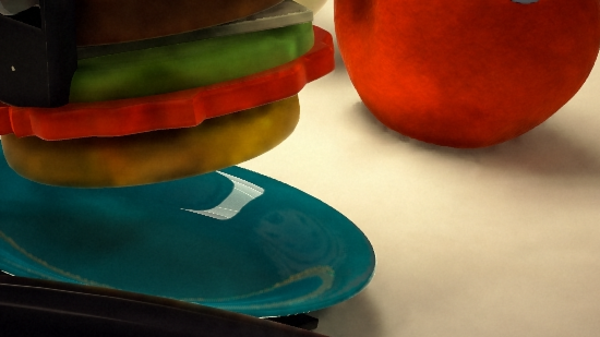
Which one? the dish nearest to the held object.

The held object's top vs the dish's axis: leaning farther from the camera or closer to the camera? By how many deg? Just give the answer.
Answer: 1° farther
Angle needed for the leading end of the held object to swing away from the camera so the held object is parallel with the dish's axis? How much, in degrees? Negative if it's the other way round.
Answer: 1
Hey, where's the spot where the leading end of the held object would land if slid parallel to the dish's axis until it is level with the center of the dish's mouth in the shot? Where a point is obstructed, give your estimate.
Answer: [143, 216]
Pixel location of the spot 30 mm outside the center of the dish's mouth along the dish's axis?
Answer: [173, 81]
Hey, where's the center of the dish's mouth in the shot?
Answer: [148, 216]
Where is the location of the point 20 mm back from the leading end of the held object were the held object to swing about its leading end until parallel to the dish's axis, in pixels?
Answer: [172, 57]
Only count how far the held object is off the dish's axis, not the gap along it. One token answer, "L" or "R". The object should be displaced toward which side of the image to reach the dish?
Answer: R
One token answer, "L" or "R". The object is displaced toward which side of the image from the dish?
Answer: L
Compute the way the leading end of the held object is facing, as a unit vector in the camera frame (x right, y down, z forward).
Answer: [0.13, 0.95, 0.30]
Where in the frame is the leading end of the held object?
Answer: [155, 148]
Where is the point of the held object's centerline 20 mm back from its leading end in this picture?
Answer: [140, 56]
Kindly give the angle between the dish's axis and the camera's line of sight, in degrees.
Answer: 71
